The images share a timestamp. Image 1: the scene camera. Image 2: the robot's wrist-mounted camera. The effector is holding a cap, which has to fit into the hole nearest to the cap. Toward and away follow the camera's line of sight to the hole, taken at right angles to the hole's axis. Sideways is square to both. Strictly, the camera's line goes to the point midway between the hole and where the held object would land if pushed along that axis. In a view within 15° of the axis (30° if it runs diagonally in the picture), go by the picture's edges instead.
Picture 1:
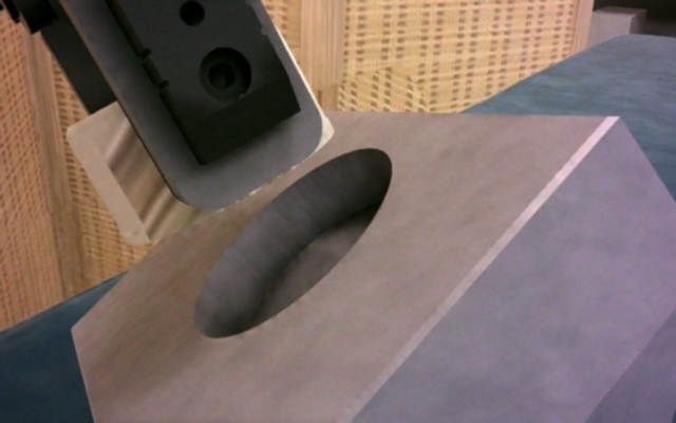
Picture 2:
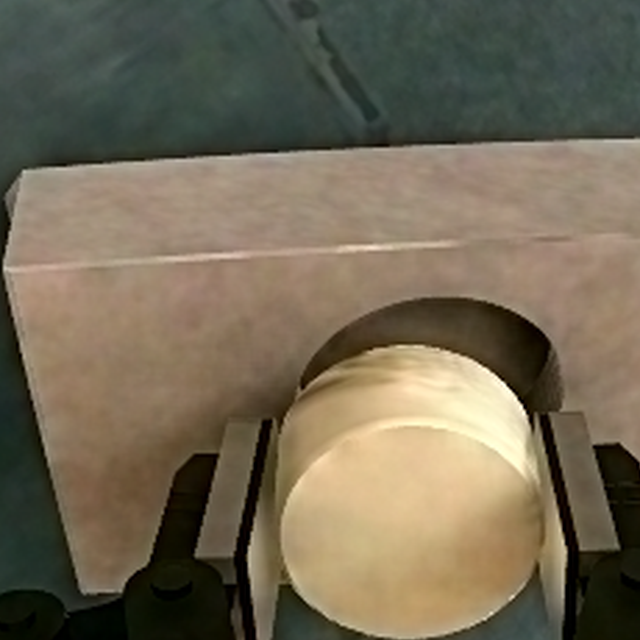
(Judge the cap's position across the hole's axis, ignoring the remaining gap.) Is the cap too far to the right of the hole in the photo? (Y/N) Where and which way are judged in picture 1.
N
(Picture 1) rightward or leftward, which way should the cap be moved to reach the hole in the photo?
rightward
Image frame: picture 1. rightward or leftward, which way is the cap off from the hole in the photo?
leftward
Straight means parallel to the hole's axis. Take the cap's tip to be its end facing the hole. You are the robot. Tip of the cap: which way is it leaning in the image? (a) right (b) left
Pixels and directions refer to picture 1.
b
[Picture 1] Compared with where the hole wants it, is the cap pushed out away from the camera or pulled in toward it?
Pushed out
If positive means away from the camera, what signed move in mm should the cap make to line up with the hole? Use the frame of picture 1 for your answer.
-5.2 mm
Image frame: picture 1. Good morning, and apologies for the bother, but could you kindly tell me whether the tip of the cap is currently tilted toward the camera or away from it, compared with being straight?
Toward
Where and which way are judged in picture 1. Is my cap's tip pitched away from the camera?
No.
